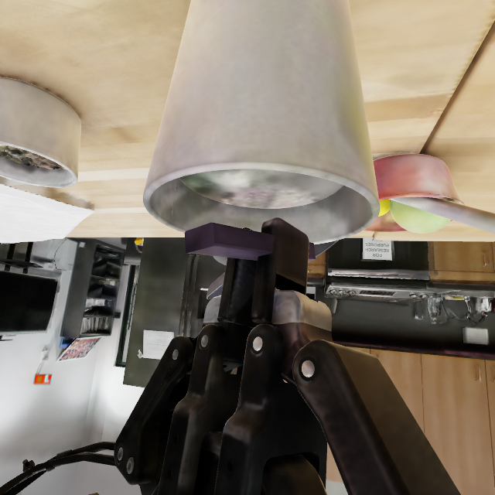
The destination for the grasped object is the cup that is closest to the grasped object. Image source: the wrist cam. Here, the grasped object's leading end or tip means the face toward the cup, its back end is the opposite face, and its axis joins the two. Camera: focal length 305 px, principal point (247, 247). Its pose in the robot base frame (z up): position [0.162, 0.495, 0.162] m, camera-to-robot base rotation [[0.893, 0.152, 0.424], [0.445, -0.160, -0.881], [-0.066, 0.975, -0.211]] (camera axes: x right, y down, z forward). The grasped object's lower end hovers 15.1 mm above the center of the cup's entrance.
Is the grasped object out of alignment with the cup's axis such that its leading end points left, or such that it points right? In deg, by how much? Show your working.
Leading end at (257, 237)
10 mm back along its center line: (259, 265)
If it were straight, that would be at (255, 264)
The difference has a component of 3.4 px right
At about 2.82 px/mm, that's 3.4 / 2.82 = 1.2 mm
Its back end leans asin(1.2 / 10) = 7° that way, so its leading end points left
Final answer: Left, 7°
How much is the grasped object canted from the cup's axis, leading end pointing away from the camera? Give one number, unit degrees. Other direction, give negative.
-1
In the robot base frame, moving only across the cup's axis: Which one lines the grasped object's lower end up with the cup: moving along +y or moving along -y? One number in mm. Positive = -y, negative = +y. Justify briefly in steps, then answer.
Move right ≈ 0.3 mm, along [0.89, 0.46, 0.00]
Move farther from the camera ≈ 24.9 mm, along [0.46, -0.89, 0.00]
y: 0.3 × 0.46 + 24.9 × -0.89 = -22.0 mm
Final answer: 22.0
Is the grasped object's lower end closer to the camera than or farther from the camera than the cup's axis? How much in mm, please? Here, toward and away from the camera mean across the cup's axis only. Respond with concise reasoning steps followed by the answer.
Leading end at (257, 237), cup at (259, 218)
Gap along the axis ≈ 15.1 mm
Pushed straight in, it lands at (260, 198)
Its miss has a component of 20.2 px closer to the camera
Scale that way ≈ 0.81 px/mm
Offset = 20.2 / 0.81 = 24.9 mm
Final answer: Closer, 24.9 mm
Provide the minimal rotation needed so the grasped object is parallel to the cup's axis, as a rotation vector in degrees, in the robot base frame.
[2, -7, 0]
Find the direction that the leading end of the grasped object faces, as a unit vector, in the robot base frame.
[-0.12, -0.04, -0.99]
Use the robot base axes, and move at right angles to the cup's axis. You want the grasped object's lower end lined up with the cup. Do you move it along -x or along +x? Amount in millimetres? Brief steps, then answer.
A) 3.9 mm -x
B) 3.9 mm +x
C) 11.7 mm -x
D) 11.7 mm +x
Move right ≈ 0.3 mm, along [0.89, 0.46, 0.00]
Move farther from the camera ≈ 24.9 mm, along [0.46, -0.89, 0.00]
x: 0.3 × 0.89 + 24.9 × 0.46 = 11.7 mm
Final answer: D
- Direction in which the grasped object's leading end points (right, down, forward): [-0.06, -0.98, 0.19]
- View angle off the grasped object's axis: 77°
